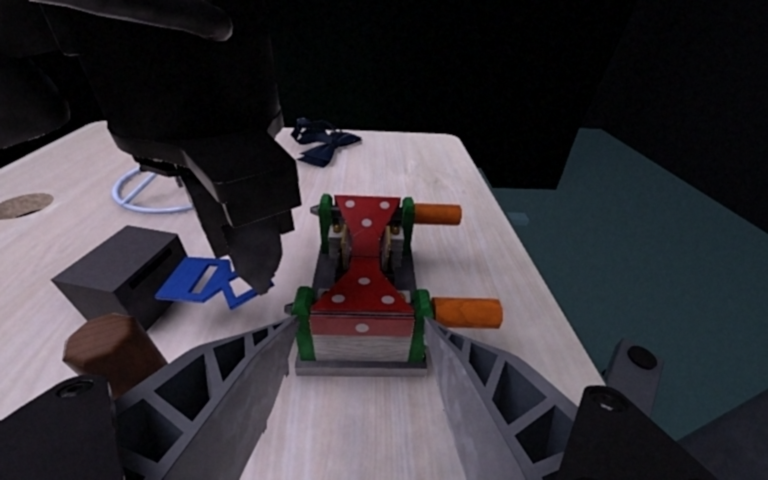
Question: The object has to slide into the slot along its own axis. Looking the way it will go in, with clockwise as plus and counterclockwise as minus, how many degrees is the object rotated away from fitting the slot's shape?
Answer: -8°
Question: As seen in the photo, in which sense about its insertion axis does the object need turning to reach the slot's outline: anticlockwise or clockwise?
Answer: clockwise
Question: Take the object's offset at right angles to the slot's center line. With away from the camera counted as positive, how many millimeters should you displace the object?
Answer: 2.9 mm
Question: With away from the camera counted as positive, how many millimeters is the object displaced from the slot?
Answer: -2.9 mm
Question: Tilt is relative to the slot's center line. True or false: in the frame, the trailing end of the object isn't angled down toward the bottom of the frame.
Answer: True
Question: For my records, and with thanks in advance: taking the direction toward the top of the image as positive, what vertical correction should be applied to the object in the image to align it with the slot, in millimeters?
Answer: +3.6 mm
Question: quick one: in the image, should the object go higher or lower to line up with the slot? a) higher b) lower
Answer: a
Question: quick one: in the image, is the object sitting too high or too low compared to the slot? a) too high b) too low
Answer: b
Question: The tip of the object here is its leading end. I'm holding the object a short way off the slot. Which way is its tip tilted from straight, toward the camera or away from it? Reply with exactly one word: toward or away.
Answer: away
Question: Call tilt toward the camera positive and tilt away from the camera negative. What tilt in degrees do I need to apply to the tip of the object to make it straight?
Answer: +7°
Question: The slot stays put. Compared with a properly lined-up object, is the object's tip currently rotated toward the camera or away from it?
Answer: The tip is rotated 7° away from the camera.
